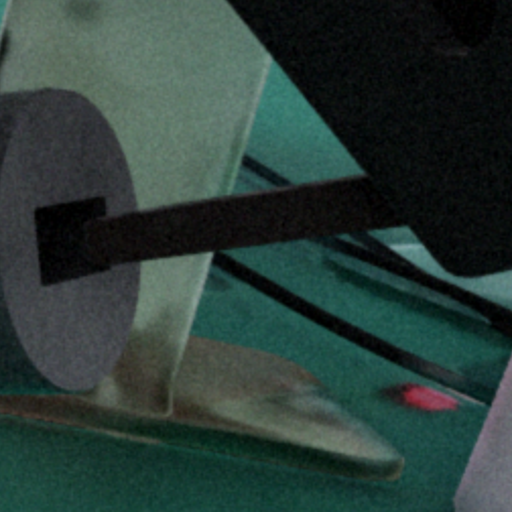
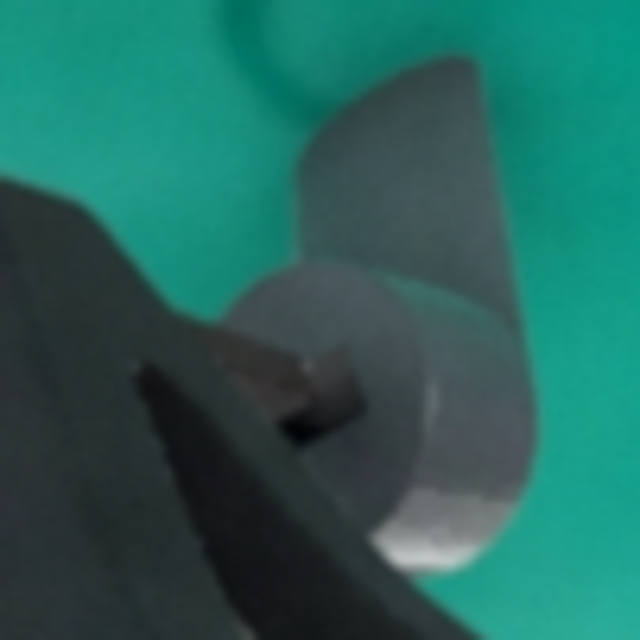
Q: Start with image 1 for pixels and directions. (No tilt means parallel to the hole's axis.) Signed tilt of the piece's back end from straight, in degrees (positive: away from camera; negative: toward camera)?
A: -11°
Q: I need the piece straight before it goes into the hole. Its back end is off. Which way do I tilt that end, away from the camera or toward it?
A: Away from the camera.
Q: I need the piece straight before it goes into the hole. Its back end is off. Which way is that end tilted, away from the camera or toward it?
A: Toward the camera.
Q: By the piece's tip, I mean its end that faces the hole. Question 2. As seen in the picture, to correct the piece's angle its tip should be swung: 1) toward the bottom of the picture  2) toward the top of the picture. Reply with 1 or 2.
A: 2
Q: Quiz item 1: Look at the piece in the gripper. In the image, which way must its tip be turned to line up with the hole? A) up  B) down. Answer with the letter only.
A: A
